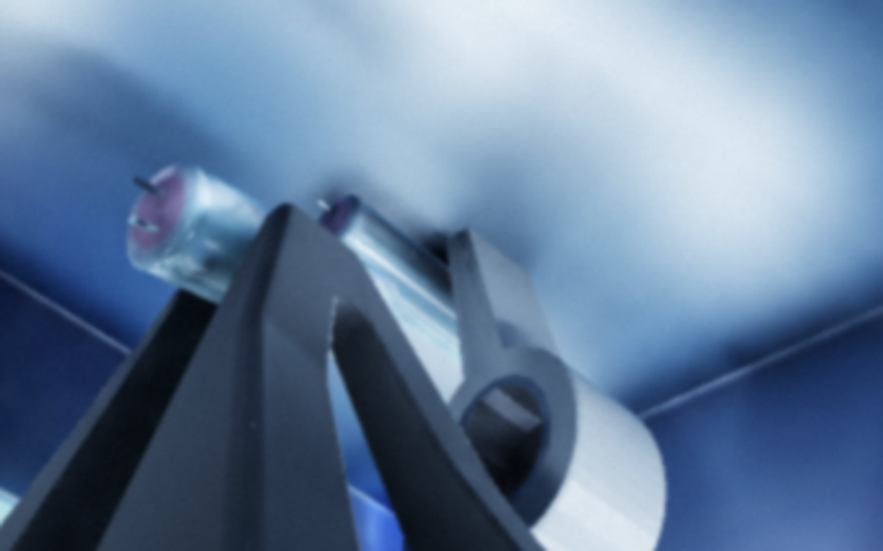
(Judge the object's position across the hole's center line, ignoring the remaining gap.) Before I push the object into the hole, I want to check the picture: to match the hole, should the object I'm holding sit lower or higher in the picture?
lower

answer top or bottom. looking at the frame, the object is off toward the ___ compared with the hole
top

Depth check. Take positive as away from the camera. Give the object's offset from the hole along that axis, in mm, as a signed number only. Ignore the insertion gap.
+6.9

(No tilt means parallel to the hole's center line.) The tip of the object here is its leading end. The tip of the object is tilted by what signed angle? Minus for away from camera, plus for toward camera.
-18°

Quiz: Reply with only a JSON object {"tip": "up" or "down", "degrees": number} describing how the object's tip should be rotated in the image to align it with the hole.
{"tip": "down", "degrees": 6}

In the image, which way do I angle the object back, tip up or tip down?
Tip down

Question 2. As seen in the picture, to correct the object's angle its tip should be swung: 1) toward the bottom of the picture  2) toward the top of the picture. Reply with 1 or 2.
1
